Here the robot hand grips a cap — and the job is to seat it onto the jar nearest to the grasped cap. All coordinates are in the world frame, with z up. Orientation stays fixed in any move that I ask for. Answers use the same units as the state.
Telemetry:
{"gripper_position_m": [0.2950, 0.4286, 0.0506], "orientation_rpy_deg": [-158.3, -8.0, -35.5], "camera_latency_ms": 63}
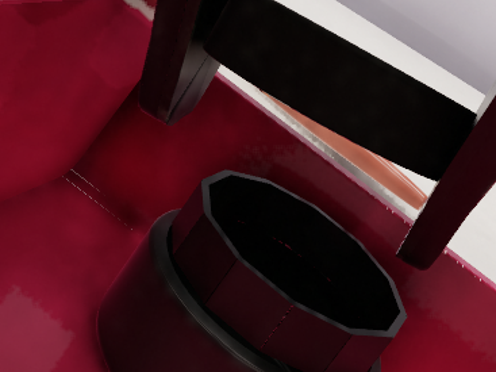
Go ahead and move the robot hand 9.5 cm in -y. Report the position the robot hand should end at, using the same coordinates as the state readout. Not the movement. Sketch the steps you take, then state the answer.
Now at [0.2950, 0.4286, 0.0506]
Move by [0.0000, -0.0950, 0.0000]
x: 0.2950 + 0.0000 = 0.2950
y: 0.4286 - 0.0950 = 0.3336
z: 0.0506 + 0.0000 = 0.0506
Answer: [0.2950, 0.3336, 0.0506]
